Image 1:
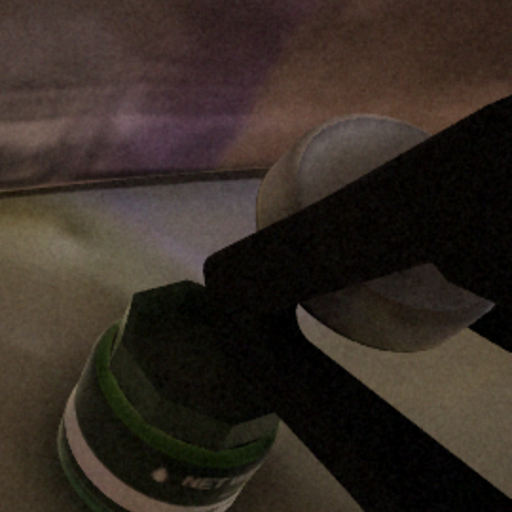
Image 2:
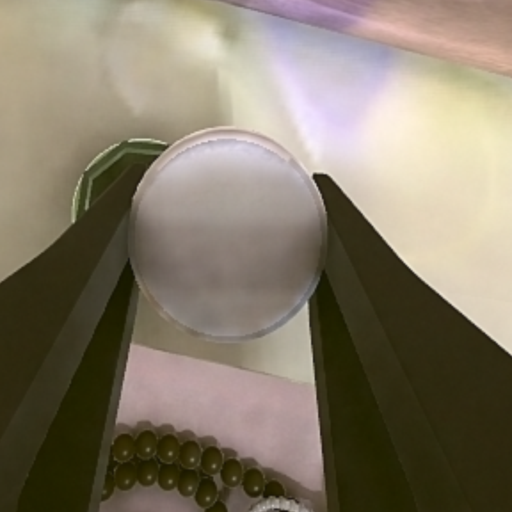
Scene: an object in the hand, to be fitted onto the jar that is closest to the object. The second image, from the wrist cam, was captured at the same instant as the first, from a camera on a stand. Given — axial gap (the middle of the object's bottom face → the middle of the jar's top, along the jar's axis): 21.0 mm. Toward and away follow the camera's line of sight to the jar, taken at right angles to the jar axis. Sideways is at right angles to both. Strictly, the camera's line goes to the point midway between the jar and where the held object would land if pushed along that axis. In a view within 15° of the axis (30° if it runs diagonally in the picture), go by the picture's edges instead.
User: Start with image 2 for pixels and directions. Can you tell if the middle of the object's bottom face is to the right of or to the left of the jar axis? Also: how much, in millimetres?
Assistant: 15.0 mm right
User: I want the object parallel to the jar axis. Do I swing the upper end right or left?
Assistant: right
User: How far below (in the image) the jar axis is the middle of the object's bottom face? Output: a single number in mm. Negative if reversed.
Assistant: 4.3
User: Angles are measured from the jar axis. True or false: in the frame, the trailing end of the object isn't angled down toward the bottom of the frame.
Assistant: False
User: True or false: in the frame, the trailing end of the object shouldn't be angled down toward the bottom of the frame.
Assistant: True
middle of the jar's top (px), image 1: [209, 348]
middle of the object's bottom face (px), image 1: [365, 244]
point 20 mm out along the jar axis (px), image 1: [263, 253]
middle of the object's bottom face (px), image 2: [227, 222]
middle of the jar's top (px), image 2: [140, 204]
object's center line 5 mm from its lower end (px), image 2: [227, 228]
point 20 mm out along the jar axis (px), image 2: [139, 195]
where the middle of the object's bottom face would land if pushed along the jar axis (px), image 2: [213, 227]
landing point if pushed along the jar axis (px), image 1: [301, 341]
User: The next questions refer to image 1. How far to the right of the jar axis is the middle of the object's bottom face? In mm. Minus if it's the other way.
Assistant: 10.4
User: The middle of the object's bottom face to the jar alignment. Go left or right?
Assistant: left
